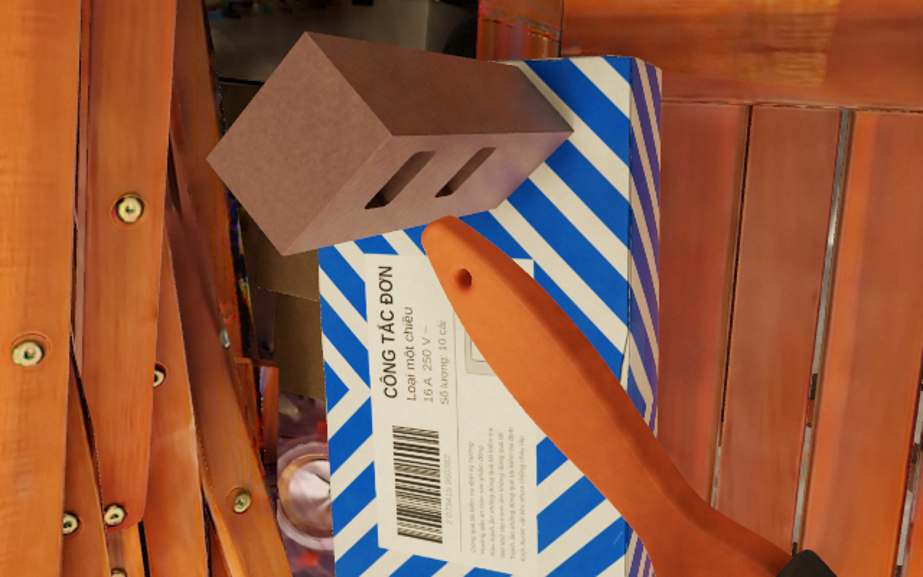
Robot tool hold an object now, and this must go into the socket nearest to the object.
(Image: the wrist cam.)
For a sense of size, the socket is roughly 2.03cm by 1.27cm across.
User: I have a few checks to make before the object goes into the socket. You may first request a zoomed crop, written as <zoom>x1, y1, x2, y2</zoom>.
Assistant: <zoom>270, 60, 660, 450</zoom>
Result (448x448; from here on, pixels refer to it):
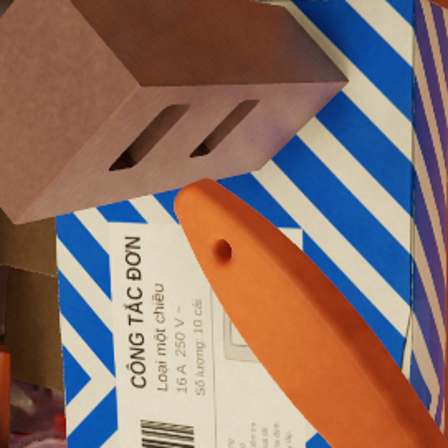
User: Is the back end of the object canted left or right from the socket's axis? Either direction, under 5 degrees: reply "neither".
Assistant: neither
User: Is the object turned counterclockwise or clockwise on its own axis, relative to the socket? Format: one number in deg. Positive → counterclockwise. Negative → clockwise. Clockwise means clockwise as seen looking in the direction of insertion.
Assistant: 17
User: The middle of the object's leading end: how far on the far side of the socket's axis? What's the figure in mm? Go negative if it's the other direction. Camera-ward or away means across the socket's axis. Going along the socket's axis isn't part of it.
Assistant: -1.6
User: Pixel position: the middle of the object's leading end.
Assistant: (187, 187)
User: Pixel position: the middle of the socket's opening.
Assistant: (150, 137)
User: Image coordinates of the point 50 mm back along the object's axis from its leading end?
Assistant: (341, 379)
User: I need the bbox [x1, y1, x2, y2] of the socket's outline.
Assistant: [104, 103, 194, 172]
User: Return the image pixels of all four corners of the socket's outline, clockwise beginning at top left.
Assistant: (166, 104), (194, 103), (134, 167), (104, 172)
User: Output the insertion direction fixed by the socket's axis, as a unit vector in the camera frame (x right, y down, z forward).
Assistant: [-0.63, -0.76, 0.15]
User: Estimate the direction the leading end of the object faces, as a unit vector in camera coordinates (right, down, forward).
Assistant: [-0.62, -0.77, 0.16]
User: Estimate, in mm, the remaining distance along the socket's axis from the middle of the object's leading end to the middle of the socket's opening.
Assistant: 13.6 mm
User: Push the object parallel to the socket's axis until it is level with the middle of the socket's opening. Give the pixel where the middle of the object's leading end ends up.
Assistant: (146, 137)
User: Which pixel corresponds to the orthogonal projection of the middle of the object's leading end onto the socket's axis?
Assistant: (190, 186)
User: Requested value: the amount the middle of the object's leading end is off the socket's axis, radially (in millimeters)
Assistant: 1.8 mm
